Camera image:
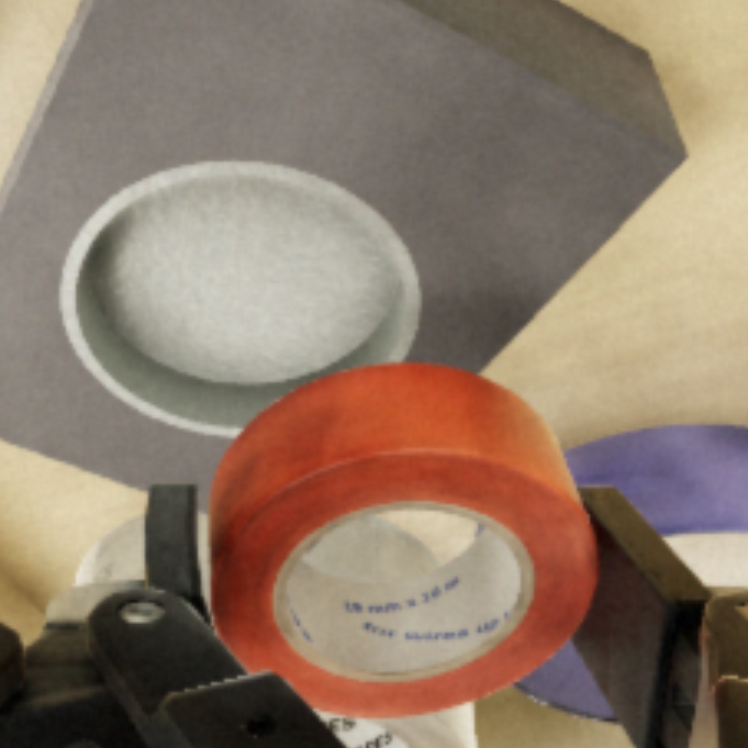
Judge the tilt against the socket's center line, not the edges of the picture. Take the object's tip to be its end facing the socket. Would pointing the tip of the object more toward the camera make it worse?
No
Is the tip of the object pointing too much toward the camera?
No
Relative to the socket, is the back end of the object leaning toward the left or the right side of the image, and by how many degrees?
Toward the right side, 5 degrees
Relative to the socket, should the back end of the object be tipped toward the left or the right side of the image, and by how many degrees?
Toward the left side, 5 degrees
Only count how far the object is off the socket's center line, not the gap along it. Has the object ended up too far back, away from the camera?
Yes
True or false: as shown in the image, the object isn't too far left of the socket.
True
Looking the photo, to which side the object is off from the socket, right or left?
Right
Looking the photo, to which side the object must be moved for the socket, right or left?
Left
